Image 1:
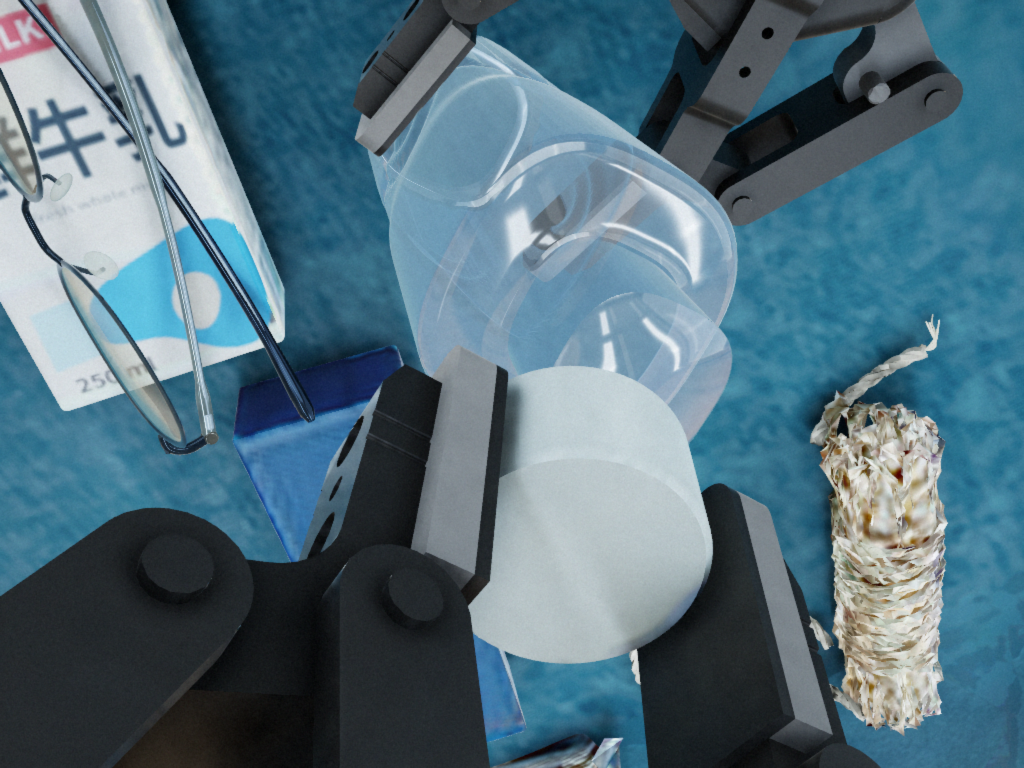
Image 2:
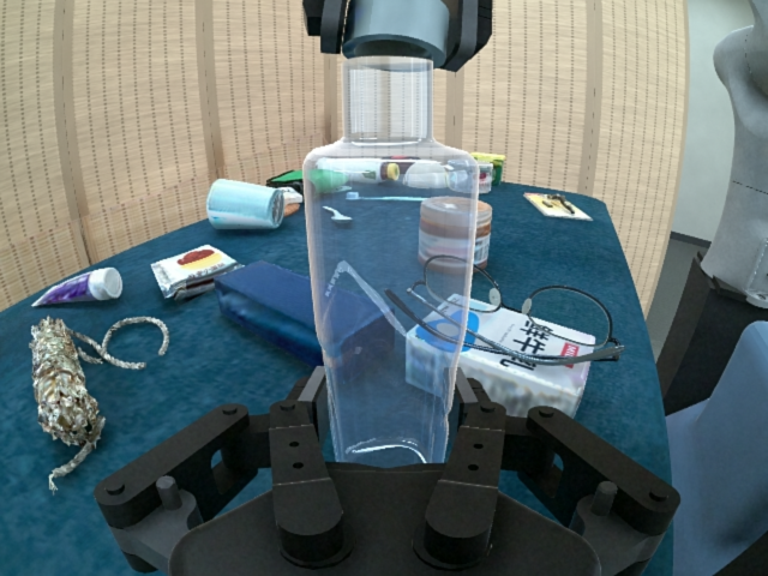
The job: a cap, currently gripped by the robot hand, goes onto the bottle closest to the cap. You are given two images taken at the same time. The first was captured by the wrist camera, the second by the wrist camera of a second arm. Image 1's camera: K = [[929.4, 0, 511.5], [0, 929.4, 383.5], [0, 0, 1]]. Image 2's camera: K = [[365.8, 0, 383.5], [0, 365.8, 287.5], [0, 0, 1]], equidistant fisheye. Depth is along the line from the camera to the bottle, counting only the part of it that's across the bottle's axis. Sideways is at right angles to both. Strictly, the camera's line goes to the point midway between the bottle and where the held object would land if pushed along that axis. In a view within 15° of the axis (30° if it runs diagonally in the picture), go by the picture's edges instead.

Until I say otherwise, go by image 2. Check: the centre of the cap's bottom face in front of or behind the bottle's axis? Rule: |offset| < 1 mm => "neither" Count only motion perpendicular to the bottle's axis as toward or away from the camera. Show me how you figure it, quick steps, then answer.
Image 2: leading end at [393, 55], bottle at [385, 63]
Image 1: leading end at [566, 475], bottle at [637, 387]
Let g be the gap along the axis, d the offset away from image 2's camera, and s the offset to the right in image 2
s ≈ 2.2 mm
In image 2 it looks 2.6 mm out along the axis: 0.99 g - 0.15 d = 2.6
In image 1 it looks -14.7 mm across the axis (right is positive): -0.96 d - 0.27 s = -14.7
Solving: g = 4.9 mm, d = 14.7 mm
Answer: behind
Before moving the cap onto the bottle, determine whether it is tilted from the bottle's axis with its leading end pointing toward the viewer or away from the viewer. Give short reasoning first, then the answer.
Leading end at [393, 55]
10 mm back along its center line: [396, 29]
If it were straight, that would be at [392, 27]
The difference has a component of 1.4 px away from the viewer
At about 0.69 px/mm, that's 1.4 / 0.69 = 2.0 mm
Its tail end leans asin(2.0 / 10) = 12° that way, so its leading end points toward the viewer
Answer: toward
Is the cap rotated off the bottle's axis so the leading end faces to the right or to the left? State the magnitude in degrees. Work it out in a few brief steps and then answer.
Leading end at [393, 55]
10 mm back along its center line: [396, 29]
If it were straight, that would be at [392, 27]
The difference has a component of 3.5 px to the right
At about 3.09 px/mm, that's 3.5 / 3.09 = 1.1 mm
Its tail end leans asin(1.1 / 10) = 6° that way, so its leading end points to the left
Answer: left, 6 degrees
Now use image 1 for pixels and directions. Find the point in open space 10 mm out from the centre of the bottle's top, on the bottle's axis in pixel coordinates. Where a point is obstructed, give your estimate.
[662, 422]
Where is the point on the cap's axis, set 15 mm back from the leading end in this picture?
[571, 549]
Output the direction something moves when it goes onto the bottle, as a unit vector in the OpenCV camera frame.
[-0.21, -0.44, 0.87]
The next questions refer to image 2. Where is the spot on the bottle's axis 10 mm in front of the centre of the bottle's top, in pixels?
[385, 30]
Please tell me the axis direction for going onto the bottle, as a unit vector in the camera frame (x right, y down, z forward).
[0.01, 0.89, 0.45]
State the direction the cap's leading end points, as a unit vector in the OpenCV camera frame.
[-0.11, 0.96, 0.26]
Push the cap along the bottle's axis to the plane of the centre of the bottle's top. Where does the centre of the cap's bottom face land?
[393, 69]
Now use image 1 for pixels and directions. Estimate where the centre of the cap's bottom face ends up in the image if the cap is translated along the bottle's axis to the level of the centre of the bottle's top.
[557, 457]
